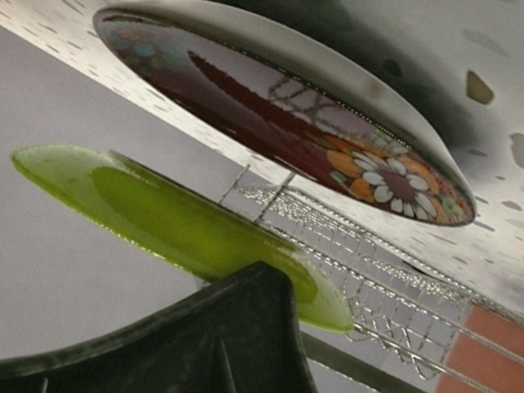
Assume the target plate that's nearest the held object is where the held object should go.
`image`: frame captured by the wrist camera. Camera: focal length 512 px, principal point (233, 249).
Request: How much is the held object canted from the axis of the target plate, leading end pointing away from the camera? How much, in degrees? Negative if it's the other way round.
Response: -1

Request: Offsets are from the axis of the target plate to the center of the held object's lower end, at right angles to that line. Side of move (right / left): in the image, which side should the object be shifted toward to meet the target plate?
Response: Right

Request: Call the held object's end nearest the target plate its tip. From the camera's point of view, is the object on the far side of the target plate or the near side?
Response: The far side

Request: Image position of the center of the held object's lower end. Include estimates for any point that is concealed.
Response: (209, 200)

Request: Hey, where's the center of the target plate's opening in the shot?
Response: (278, 134)

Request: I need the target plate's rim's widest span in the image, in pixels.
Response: 410 px

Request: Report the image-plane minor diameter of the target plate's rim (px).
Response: 80 px

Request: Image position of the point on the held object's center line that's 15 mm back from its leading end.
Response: (193, 231)

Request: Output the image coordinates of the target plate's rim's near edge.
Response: (311, 90)

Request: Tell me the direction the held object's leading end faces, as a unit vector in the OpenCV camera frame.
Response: [0.46, -0.88, -0.08]

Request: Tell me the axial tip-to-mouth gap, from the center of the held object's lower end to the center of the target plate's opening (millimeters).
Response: 36.0 mm

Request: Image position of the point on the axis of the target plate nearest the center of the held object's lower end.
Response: (236, 214)

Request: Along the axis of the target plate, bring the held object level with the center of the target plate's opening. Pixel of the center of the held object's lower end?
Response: (249, 123)

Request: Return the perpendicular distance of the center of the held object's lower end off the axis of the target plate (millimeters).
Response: 14.5 mm
